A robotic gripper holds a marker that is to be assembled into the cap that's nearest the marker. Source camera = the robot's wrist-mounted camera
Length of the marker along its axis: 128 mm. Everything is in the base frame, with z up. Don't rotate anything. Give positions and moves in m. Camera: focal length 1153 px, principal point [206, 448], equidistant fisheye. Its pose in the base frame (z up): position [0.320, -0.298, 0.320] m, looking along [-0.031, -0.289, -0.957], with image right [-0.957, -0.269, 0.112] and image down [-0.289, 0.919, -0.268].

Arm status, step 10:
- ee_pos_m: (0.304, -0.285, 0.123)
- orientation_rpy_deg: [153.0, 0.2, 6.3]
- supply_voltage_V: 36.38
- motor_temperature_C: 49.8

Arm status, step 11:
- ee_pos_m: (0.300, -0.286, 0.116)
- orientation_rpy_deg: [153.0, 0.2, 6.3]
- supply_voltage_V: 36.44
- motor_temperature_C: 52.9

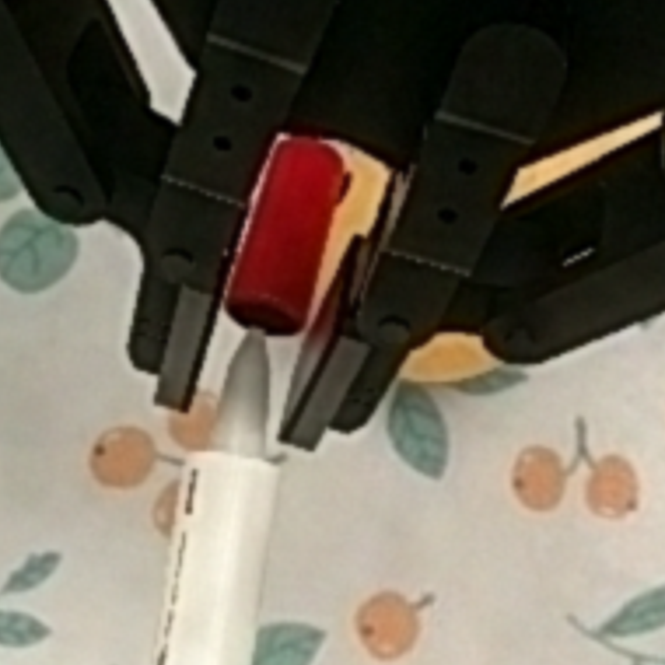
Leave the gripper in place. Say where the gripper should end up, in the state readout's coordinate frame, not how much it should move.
(0.300, -0.286, 0.116)

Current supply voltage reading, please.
36.44 V
